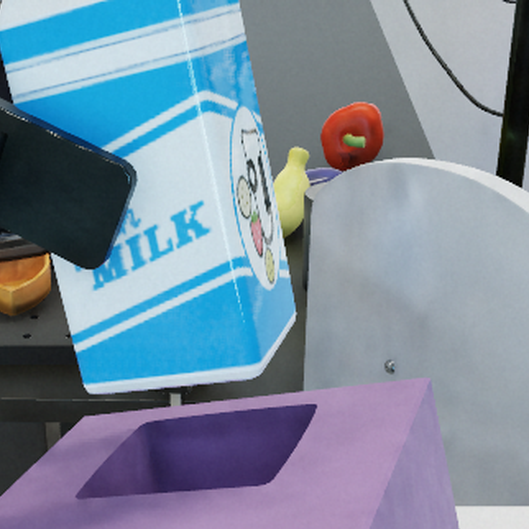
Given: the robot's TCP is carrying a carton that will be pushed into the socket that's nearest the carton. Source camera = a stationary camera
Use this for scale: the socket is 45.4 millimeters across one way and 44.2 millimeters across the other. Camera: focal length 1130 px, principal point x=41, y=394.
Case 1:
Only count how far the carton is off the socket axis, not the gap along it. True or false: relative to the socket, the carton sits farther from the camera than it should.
True

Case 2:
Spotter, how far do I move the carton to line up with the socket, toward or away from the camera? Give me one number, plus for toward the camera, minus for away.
+4.6 mm

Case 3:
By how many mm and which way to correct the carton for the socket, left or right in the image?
3.9 mm left

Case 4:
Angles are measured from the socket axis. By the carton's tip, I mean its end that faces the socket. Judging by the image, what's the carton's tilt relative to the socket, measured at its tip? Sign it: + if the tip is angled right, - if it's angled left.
-2°

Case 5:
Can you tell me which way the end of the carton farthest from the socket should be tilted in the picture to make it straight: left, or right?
Left

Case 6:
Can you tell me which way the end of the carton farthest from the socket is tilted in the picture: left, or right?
Right
